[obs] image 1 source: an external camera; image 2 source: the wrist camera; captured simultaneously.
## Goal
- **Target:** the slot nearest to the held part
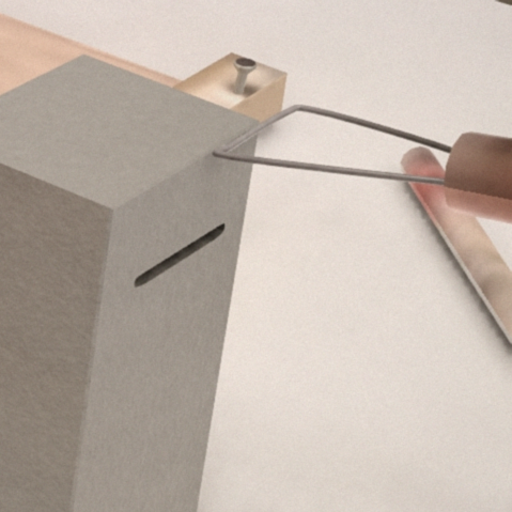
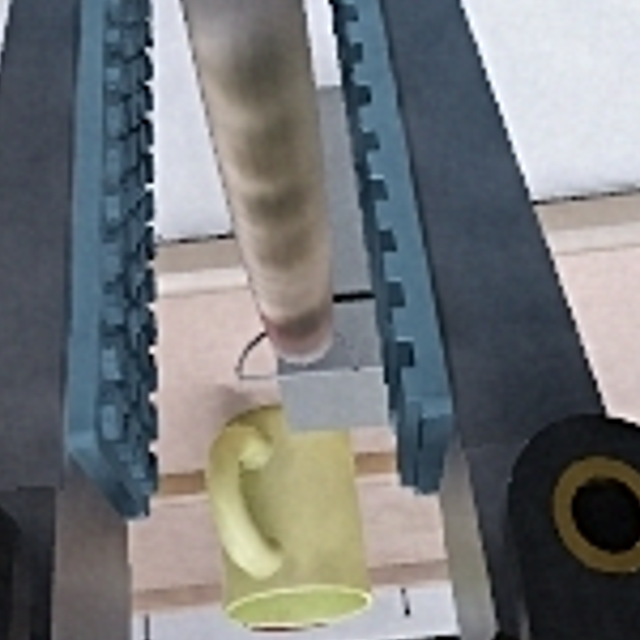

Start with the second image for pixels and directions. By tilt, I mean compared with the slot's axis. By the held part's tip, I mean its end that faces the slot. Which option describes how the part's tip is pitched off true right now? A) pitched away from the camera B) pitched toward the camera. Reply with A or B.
A
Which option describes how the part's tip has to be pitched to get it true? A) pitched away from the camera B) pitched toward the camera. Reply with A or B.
B
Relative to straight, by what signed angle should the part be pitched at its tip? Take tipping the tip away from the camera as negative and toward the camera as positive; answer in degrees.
+11°
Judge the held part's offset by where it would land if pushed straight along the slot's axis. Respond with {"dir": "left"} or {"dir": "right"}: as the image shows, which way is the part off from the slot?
{"dir": "left"}
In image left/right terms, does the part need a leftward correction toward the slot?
No
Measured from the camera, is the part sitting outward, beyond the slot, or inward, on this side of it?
Inward
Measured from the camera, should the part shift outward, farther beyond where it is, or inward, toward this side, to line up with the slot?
Outward
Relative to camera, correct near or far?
Far
